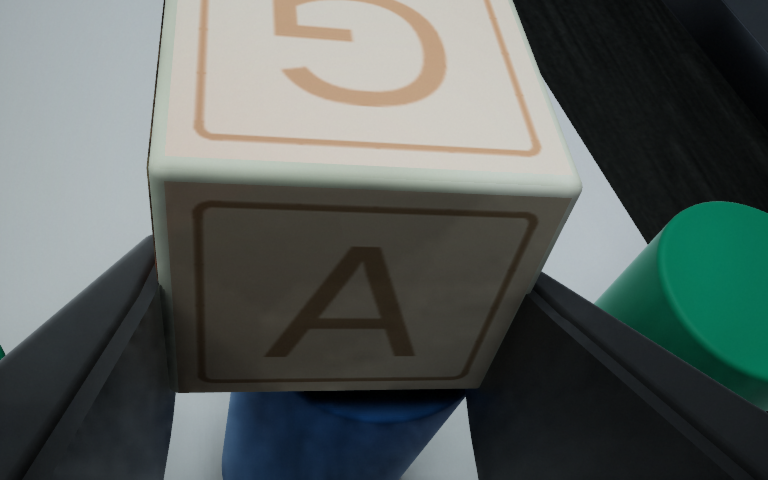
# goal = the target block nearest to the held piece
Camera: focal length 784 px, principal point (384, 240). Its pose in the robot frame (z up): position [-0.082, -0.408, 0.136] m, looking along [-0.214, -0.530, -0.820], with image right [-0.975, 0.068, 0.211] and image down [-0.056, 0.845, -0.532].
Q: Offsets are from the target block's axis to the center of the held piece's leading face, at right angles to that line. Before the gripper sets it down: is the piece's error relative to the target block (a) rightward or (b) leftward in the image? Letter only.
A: b

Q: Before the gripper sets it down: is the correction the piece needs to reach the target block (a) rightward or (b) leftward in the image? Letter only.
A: a

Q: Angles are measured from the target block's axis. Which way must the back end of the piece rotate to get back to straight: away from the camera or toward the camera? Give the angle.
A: Toward the camera, 7°

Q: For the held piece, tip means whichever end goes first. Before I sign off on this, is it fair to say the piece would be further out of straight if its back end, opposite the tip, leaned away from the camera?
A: Yes

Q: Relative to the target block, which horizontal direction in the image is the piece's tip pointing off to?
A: Right

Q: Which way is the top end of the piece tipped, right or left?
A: It's tipped left.

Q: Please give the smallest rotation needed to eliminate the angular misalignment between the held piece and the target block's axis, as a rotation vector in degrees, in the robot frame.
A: [-7, -1, 0]

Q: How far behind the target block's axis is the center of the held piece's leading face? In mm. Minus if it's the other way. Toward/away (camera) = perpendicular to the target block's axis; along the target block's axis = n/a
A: -2.3

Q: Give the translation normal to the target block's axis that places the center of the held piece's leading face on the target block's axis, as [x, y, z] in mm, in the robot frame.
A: [-6.5, -0.1, 0.0]

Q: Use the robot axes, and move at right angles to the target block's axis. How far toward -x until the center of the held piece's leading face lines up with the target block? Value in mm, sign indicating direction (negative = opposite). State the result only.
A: 6.5

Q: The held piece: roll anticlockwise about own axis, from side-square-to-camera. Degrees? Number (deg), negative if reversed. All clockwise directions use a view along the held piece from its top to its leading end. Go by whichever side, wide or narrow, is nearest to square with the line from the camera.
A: 13

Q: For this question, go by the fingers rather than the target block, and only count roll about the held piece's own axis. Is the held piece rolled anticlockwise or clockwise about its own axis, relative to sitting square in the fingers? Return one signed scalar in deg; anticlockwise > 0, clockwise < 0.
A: 3

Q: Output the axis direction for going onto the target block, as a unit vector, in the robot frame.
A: [0.00, 0.00, -1.00]

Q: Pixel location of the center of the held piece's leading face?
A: (322, 277)

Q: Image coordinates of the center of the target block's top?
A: (376, 295)

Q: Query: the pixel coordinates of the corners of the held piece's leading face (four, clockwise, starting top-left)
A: (178, 175), (438, 186), (485, 393), (165, 400)

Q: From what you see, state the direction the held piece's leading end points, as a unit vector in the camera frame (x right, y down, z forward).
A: [-0.18, 0.64, 0.75]

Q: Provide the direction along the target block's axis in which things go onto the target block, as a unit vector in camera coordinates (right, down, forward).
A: [-0.21, 0.53, 0.82]

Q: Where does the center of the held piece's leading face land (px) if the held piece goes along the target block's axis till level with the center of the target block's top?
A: (317, 293)

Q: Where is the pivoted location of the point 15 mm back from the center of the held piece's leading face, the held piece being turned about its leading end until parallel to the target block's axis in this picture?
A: (347, 193)
